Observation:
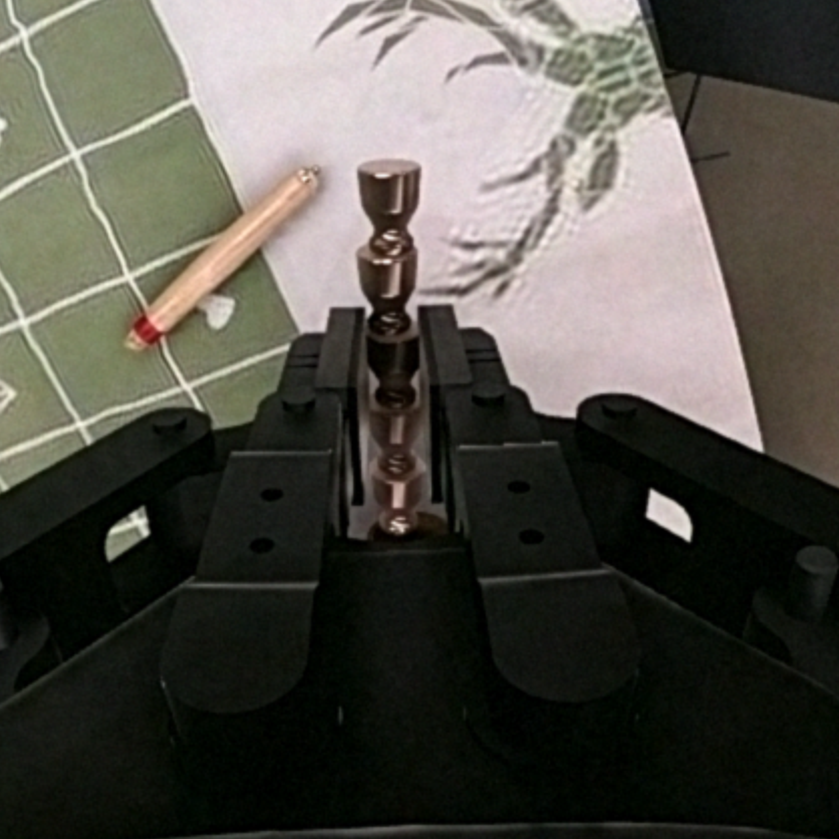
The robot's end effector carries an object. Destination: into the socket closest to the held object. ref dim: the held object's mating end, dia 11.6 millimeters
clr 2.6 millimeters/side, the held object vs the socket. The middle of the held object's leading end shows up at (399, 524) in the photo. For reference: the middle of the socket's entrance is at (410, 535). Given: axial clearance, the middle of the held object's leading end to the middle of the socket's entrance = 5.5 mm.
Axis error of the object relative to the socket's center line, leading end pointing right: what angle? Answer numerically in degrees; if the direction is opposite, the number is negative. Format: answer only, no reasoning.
-0.7

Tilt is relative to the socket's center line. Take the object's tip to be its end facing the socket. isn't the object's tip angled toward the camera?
no

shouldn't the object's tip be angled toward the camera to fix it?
yes

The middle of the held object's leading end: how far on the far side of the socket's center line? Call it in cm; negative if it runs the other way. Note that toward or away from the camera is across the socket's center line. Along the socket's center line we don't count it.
-0.34

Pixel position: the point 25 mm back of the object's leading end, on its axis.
(395, 429)

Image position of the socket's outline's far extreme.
(409, 514)

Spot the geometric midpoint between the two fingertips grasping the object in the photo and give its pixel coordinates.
(393, 366)

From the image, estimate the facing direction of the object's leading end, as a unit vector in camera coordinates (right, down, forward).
[0.02, 0.94, 0.34]

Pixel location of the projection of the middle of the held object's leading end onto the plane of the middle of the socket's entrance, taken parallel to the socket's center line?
(400, 544)

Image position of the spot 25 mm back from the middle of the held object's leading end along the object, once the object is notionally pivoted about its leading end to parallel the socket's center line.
(393, 425)

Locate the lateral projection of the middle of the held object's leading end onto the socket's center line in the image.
(409, 515)
